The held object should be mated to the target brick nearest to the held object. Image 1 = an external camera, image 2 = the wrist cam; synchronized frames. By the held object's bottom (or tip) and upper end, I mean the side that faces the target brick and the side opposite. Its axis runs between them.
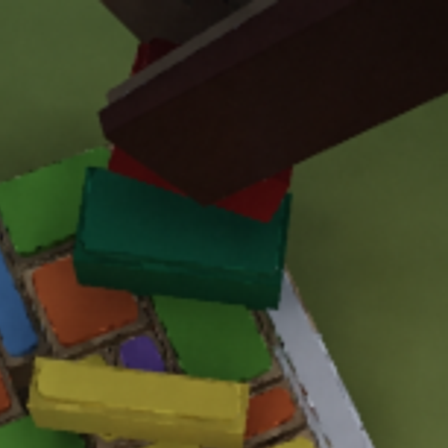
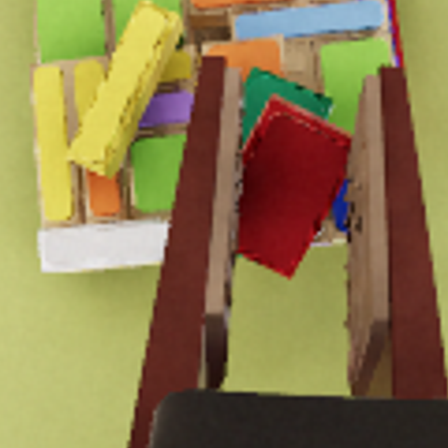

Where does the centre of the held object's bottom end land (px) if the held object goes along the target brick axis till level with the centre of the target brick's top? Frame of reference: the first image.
(199, 187)

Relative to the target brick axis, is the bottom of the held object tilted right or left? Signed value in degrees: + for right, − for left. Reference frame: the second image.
-1

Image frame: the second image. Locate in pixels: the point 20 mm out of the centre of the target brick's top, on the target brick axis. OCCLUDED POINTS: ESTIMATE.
(252, 148)

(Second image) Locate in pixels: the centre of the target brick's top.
(256, 162)

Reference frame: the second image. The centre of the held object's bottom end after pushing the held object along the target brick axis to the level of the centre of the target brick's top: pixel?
(282, 184)

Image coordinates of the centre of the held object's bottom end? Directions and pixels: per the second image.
(281, 179)

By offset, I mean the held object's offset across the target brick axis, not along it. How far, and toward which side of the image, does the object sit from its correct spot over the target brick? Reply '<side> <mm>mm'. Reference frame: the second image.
right 4.4mm

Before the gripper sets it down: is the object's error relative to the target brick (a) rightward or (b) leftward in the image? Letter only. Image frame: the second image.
a

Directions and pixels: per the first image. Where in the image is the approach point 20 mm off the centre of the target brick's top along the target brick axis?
(180, 145)

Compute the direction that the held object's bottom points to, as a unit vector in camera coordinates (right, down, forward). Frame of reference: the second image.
[0.03, -0.09, 1.00]

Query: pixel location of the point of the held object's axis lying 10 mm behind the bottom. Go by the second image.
(281, 190)

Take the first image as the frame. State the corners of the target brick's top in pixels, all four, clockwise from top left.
(90, 165), (286, 190), (276, 274), (78, 249)

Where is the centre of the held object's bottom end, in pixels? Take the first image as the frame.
(198, 152)

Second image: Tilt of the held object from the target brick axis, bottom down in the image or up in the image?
up

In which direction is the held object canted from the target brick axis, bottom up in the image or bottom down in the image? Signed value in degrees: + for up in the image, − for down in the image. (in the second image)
15

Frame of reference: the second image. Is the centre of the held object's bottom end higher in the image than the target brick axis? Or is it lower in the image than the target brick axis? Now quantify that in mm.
3.8 mm lower

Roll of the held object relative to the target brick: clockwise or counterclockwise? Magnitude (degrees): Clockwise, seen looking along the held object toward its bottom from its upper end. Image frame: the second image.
4° clockwise

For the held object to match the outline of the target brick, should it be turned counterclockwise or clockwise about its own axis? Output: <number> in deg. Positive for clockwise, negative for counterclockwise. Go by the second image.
-4

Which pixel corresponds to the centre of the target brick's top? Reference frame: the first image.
(183, 219)

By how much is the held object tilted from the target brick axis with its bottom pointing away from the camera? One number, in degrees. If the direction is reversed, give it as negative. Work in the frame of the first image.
-5

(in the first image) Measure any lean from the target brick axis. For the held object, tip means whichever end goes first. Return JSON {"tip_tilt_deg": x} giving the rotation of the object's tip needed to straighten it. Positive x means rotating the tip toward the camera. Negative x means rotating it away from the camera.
{"tip_tilt_deg": -5}
